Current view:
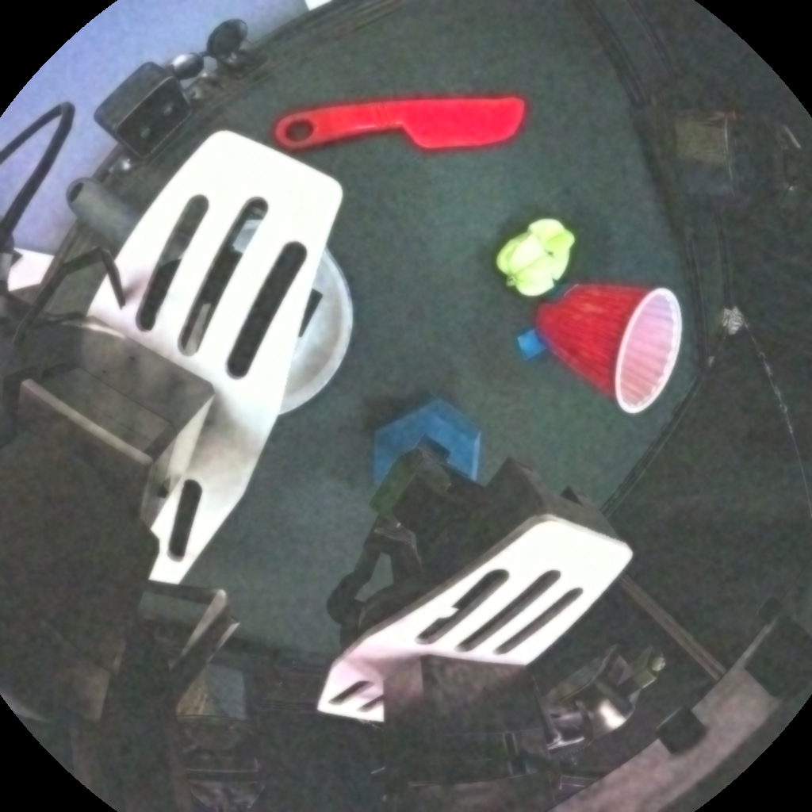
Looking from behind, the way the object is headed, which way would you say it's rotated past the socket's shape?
Counterclockwise.
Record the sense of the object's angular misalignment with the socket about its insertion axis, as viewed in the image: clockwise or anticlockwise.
anticlockwise
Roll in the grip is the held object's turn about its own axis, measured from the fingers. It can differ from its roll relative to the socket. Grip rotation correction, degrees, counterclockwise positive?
-2°
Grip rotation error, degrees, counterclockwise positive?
+2°
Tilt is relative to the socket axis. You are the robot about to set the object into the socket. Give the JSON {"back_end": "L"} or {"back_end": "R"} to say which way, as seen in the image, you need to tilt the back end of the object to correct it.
{"back_end": "R"}
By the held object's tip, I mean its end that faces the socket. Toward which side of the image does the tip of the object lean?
Right
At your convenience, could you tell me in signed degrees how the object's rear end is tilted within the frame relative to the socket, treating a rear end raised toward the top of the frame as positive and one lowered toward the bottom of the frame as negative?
+2°
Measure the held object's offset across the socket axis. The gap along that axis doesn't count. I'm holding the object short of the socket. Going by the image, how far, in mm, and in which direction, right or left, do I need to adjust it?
4.3 mm, left
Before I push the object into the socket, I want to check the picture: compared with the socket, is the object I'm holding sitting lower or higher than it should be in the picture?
lower
